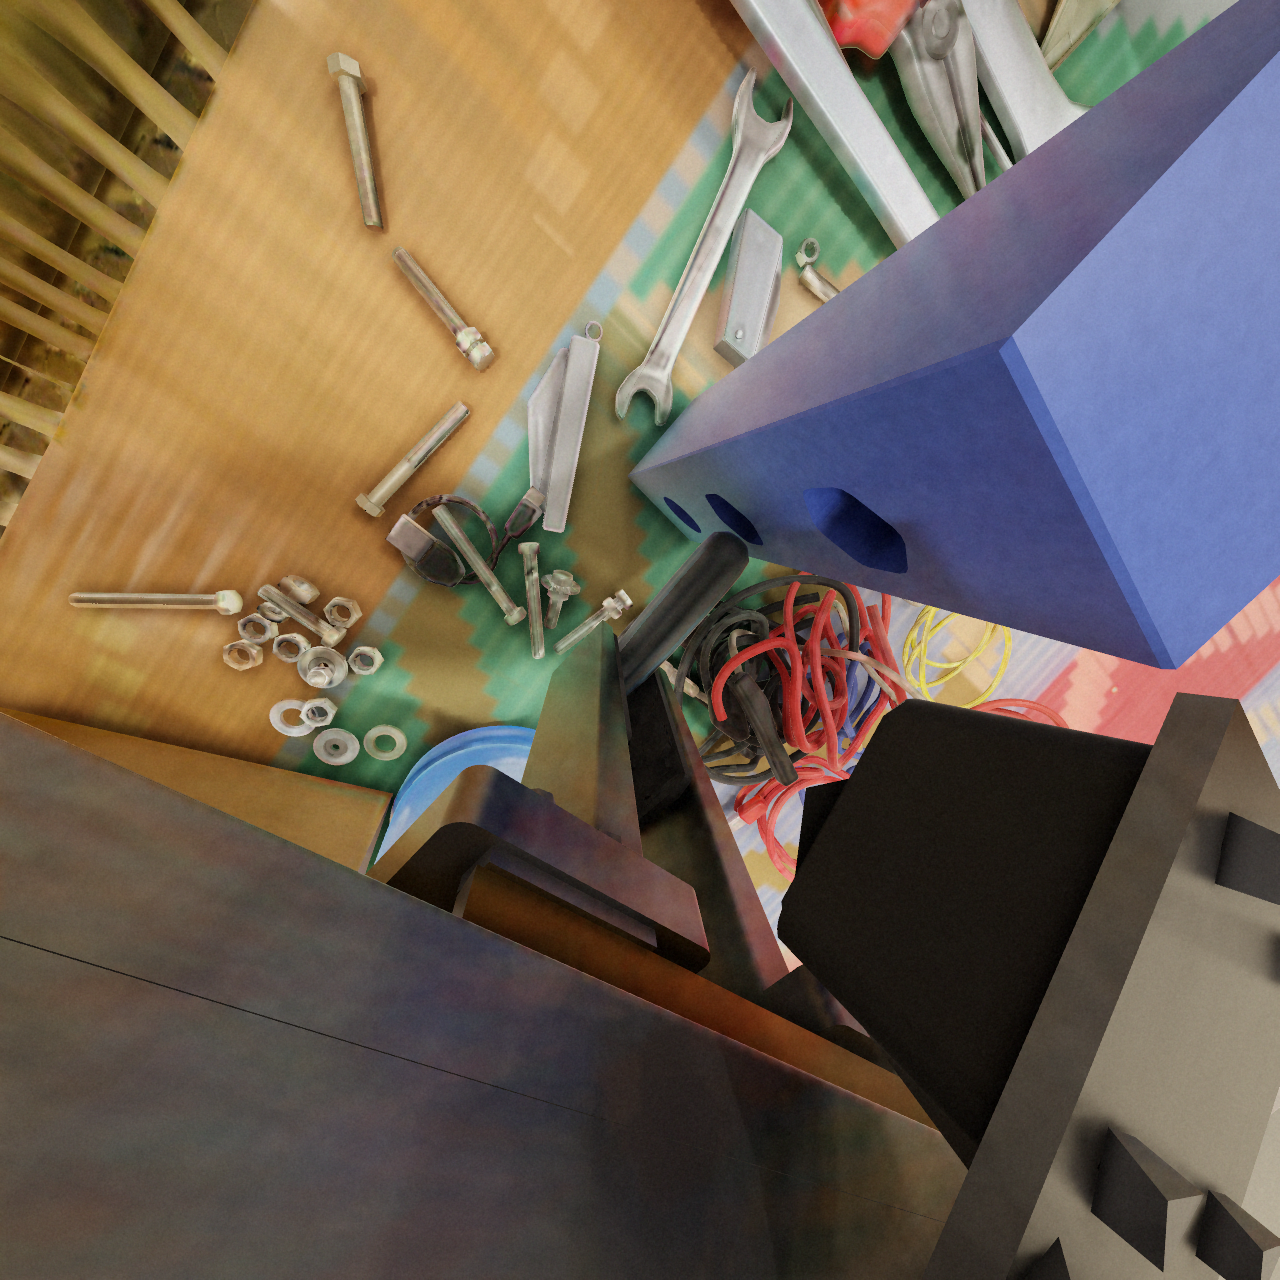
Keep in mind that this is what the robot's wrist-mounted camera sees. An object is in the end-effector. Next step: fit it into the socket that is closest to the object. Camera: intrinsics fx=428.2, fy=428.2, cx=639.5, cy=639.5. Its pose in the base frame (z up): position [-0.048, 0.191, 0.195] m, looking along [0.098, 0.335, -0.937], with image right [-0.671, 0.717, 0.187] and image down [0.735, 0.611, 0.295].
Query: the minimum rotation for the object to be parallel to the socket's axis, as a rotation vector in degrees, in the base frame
[0, 2, -1]

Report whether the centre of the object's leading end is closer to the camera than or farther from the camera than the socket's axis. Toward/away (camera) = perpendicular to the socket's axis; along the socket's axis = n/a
farther

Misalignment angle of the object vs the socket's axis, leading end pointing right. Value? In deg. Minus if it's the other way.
-1.7

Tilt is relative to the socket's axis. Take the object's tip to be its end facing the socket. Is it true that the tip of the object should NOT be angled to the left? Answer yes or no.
yes
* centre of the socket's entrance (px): (733, 520)
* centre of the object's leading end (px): (737, 539)
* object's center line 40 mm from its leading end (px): (645, 646)
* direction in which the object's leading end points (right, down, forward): [0.65, -0.76, -0.06]
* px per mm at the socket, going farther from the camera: 0.9
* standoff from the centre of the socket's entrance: 2.3 mm
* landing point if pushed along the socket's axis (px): (743, 533)
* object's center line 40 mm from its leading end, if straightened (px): (642, 643)
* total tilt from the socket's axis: 2.6°
